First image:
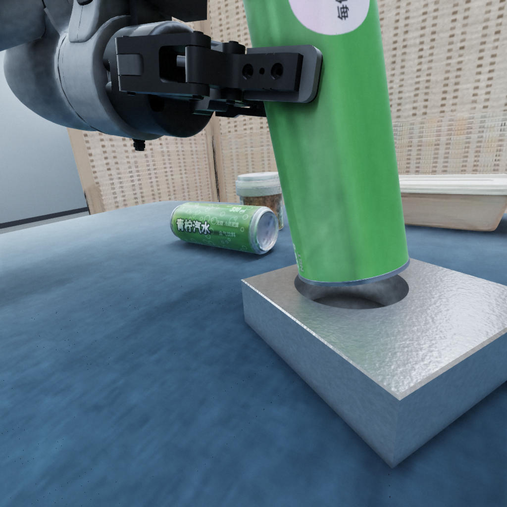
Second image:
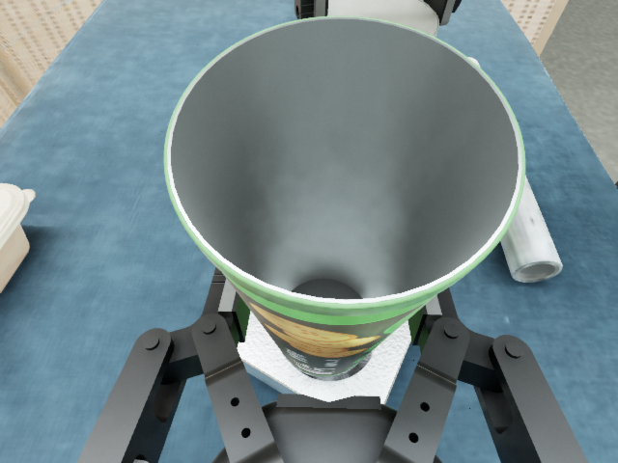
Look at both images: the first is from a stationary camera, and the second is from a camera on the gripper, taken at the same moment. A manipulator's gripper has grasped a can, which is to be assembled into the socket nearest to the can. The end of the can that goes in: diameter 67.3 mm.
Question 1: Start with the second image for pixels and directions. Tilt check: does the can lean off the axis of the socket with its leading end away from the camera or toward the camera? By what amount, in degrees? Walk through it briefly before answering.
If it were straight, the can would be seen about 21° from end-on
It's seen about 10° from end-on
Its upper end leans 21 - 10 = 11° toward the camera, so its leading end points away from the camera
Final answer: away, 11 degrees
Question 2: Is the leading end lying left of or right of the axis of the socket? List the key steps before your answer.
Leading end at (323,325), socket at (328,330)
Gap along the axis ≈ 9.2 mm
Pushed straight in, it lands at (323,330)
Its miss has a component of 5.0 px left
Scale that way ≈ 1.4 px/mm
Offset = 5.0 / 1.4 = 3.6 mm
Final answer: left
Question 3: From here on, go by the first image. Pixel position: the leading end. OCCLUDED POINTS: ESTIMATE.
(350,266)
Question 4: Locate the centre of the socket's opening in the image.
(348,281)
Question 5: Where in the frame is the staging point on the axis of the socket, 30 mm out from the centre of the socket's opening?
(349,236)
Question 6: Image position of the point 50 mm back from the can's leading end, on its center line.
(337,188)
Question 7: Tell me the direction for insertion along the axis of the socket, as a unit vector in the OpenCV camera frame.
[0.08, 0.94, 0.33]
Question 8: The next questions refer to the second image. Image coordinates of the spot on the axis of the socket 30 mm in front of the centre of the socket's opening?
(330,313)
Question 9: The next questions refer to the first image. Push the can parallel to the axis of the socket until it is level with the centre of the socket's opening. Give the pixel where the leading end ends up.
(350,279)
